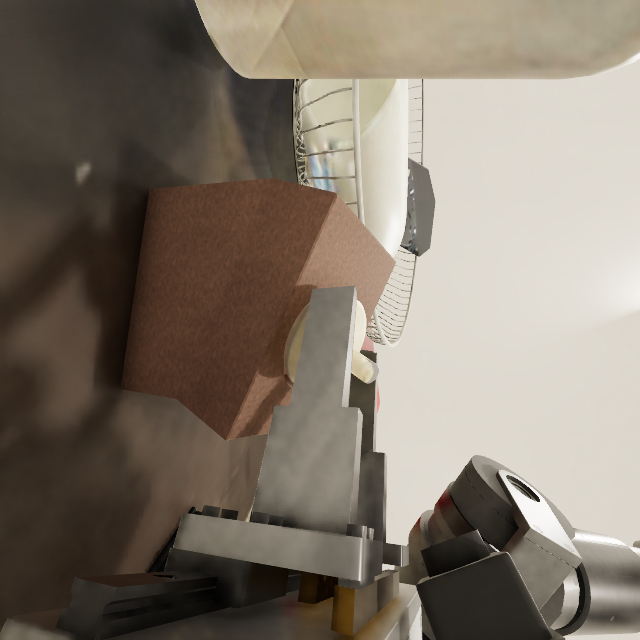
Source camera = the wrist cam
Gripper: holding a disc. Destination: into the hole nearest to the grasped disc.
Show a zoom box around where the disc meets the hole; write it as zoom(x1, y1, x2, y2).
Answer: zoom(160, 180, 430, 450)
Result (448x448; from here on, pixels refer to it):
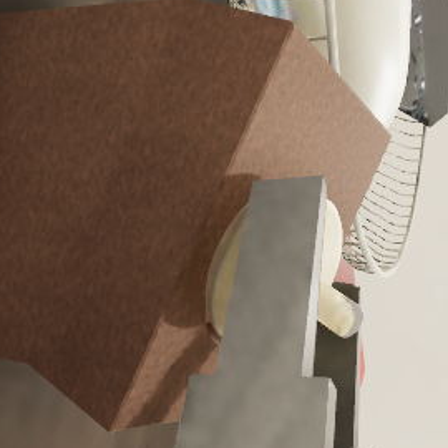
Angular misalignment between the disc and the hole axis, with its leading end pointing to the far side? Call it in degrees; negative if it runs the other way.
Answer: +1
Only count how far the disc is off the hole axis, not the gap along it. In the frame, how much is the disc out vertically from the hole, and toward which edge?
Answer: 4 mm, toward the top edge
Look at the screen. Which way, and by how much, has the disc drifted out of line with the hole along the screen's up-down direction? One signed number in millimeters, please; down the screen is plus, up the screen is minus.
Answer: -4 mm
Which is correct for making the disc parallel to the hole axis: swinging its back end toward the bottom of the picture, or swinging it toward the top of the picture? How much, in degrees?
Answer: down, 1°
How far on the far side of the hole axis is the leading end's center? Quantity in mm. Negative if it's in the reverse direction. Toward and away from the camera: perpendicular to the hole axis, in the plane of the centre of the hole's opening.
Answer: -19
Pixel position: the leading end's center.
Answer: (259, 261)
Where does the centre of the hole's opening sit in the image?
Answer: (256, 278)
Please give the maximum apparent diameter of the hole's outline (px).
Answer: 149 px
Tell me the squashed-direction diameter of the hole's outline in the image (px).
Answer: 72 px
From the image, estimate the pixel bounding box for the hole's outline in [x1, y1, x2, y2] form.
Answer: [205, 209, 299, 345]
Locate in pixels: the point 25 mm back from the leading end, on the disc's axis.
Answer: (344, 303)
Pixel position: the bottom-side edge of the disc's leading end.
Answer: (222, 335)
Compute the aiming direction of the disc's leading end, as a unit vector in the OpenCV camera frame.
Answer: [-0.78, -0.35, 0.51]
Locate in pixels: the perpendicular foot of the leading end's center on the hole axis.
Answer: (281, 292)
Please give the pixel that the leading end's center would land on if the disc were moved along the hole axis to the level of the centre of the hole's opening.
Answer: (232, 247)
